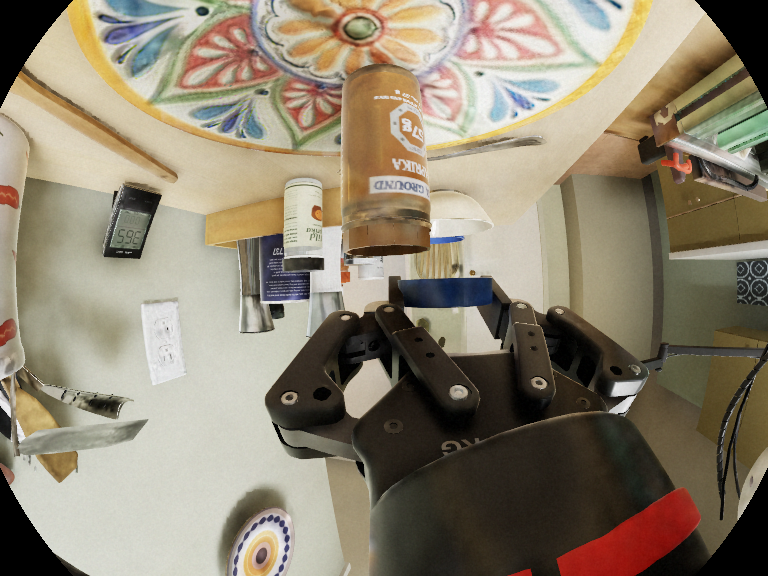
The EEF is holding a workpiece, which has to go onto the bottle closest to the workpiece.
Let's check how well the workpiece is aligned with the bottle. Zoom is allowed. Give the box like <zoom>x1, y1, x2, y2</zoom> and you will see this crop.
<zoom>290, 170, 580, 460</zoom>
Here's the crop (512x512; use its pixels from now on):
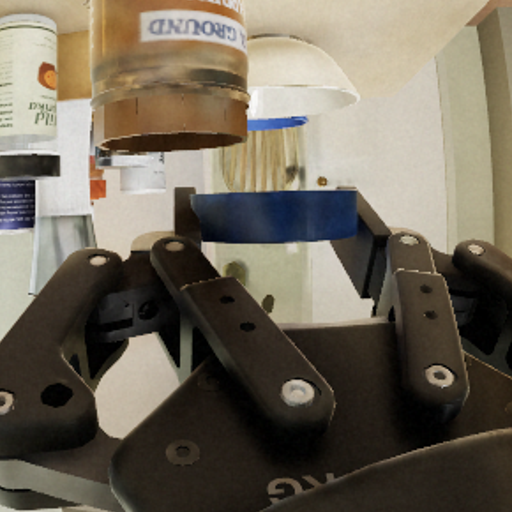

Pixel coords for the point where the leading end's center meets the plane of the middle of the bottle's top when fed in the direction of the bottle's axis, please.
(271,143)

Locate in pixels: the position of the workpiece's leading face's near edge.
(282,190)

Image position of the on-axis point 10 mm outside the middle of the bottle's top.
(173,178)

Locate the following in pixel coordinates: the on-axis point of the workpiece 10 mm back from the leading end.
(274,225)

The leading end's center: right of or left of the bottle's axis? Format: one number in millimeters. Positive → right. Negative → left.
29.4

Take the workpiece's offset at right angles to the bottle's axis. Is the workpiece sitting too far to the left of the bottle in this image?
No

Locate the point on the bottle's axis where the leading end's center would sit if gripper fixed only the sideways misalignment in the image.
(174,195)

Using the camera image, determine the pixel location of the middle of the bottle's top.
(172,144)

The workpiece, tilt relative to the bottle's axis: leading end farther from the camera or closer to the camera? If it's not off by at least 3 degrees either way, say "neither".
neither

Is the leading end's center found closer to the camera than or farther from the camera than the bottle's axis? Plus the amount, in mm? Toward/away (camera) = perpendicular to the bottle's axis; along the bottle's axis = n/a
Unclear from this view: probably between 4.0 mm farther and 19.0 mm farther. I'd look again from closer, or from another side.

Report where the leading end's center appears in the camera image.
(273,192)

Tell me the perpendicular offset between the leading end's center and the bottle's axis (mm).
30.8 mm
